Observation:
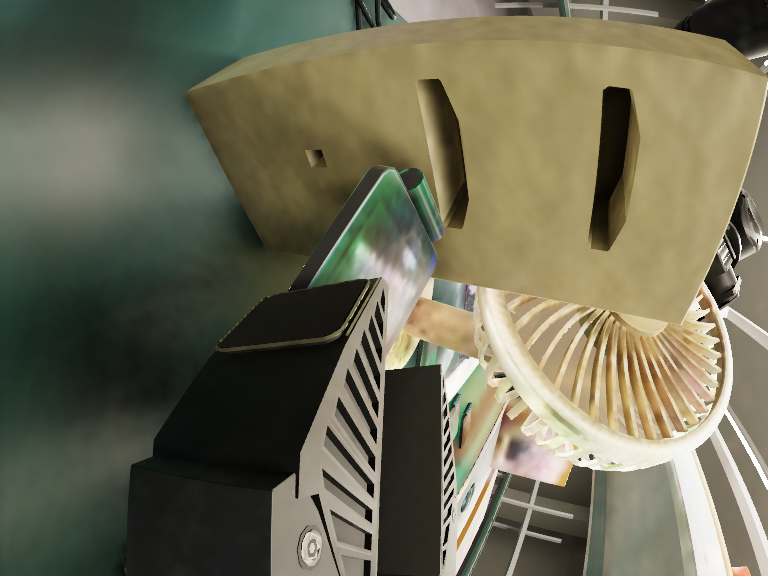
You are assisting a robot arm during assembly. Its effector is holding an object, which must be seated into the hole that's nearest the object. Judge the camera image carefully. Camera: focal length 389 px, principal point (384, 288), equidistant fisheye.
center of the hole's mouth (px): (447, 161)
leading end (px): (427, 196)
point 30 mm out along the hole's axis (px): (408, 224)
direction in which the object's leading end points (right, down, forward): [0.49, -0.84, 0.25]
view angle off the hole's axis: 36°
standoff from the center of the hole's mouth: 3.8 mm
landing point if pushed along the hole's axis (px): (432, 189)
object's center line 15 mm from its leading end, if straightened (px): (409, 227)
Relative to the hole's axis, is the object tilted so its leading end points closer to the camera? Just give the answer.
yes
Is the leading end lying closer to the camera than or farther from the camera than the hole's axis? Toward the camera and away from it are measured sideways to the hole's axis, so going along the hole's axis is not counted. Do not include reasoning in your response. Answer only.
farther
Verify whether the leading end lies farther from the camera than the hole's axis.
yes
